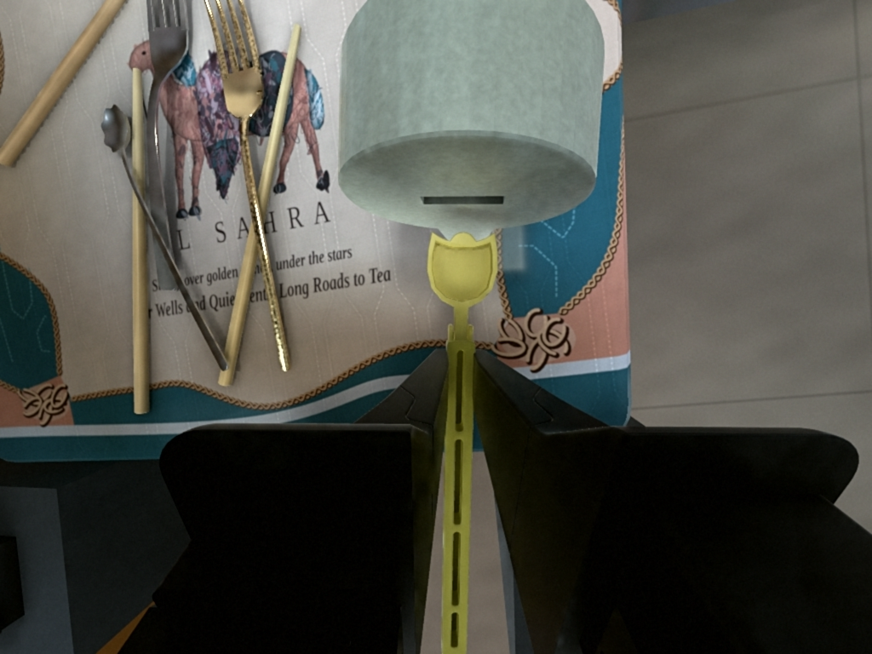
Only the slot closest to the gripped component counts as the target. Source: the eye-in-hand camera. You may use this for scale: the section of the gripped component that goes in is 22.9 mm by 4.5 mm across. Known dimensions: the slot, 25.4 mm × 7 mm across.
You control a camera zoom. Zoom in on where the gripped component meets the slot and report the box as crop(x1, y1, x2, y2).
crop(280, 150, 690, 560)
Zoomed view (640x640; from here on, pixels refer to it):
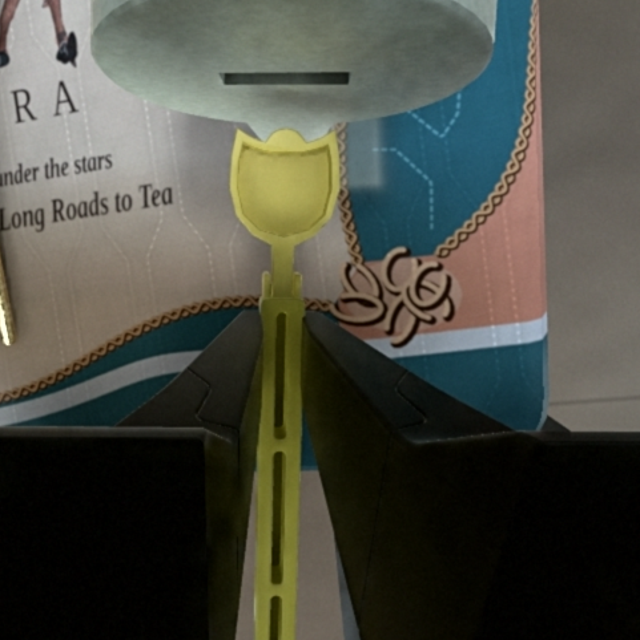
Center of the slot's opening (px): (284, 78)
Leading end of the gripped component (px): (285, 129)
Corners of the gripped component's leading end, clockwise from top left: (235, 127), (336, 128), (332, 132), (235, 130)
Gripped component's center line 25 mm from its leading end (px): (282, 249)
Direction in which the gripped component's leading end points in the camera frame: [0.01, -0.99, -0.13]
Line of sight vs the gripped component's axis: 80.7°

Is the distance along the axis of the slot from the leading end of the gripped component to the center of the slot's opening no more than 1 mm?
No
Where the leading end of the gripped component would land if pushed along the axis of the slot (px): (286, 86)

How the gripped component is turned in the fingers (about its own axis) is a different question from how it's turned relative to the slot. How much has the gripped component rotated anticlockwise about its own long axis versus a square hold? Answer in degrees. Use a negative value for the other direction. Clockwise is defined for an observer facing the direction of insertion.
-0.9

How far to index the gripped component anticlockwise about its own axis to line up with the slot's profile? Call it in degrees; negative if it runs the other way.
8.5

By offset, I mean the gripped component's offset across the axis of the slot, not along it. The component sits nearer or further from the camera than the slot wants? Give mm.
Further, 4.7 mm.

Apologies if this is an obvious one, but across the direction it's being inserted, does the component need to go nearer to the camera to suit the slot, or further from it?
nearer

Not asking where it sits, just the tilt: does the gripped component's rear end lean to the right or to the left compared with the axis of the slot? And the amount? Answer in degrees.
Right, 1.2°

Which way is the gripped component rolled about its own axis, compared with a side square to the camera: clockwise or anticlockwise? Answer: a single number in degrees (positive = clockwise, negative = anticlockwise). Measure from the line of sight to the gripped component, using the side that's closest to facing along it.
6.1

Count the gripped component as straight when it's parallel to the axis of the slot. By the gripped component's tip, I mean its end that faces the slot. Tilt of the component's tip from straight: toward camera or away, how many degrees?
Toward, 4.1°
